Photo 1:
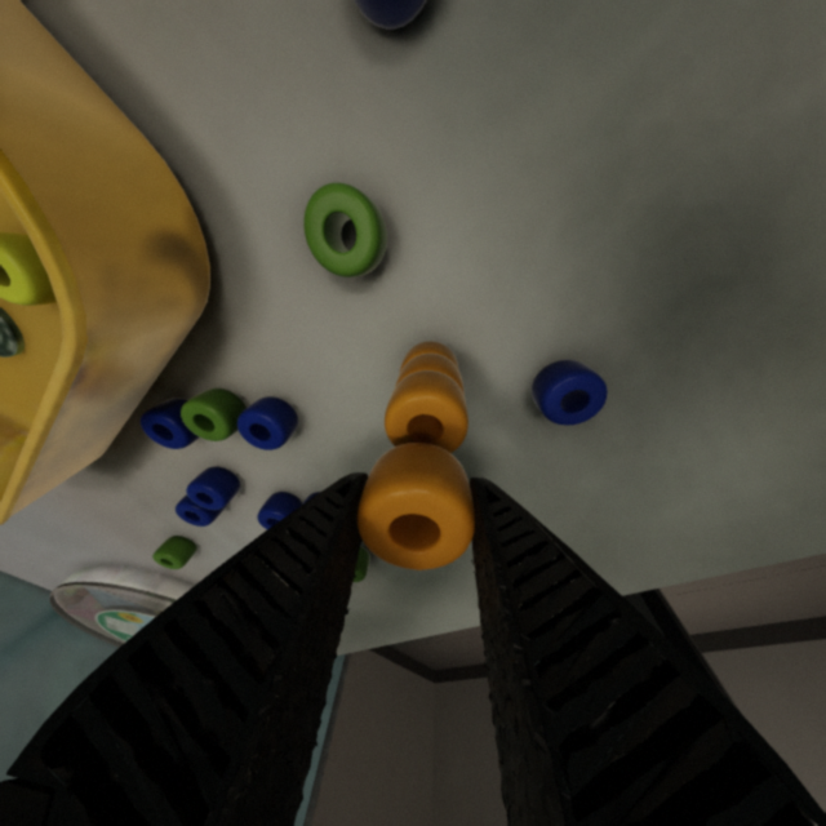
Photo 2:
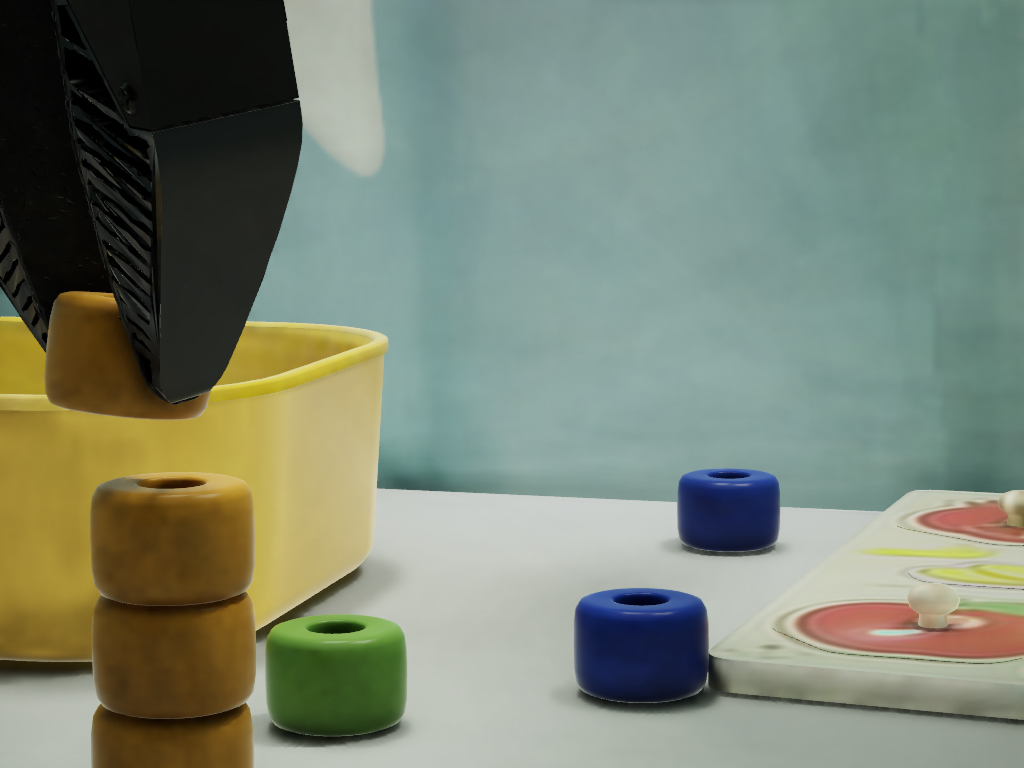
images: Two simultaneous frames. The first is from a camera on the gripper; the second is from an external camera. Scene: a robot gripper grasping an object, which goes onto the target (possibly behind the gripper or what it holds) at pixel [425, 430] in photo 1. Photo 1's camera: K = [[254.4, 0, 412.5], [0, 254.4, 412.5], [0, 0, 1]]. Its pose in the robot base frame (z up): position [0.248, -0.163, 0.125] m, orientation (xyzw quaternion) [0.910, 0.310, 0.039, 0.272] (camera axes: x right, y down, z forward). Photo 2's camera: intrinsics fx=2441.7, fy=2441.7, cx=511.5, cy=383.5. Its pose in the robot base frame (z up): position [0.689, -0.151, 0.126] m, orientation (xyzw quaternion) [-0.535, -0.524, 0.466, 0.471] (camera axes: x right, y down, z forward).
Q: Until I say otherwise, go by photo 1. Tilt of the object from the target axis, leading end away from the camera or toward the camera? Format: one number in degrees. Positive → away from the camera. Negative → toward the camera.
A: 7.1
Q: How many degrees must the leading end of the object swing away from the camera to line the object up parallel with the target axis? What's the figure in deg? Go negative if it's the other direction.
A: -7.1
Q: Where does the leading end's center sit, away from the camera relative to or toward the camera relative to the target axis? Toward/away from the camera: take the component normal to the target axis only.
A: Away
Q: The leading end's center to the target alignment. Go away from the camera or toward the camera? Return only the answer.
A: Toward
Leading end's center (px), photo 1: (418, 479)
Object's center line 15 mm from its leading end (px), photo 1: (415, 519)
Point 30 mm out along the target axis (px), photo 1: (417, 510)
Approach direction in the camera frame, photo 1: [0.10, -0.52, 0.85]
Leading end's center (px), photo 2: (125, 411)
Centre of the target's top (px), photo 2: (172, 482)
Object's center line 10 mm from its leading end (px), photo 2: (130, 352)
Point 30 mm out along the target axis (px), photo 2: (168, 308)
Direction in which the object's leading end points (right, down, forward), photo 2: [-0.11, 0.99, 0.07]
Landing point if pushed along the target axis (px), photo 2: (127, 486)
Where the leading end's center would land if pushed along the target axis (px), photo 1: (421, 450)
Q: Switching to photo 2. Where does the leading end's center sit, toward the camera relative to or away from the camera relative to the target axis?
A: Toward
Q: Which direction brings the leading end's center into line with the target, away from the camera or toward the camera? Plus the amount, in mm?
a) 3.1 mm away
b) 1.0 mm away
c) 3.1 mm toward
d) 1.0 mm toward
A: a
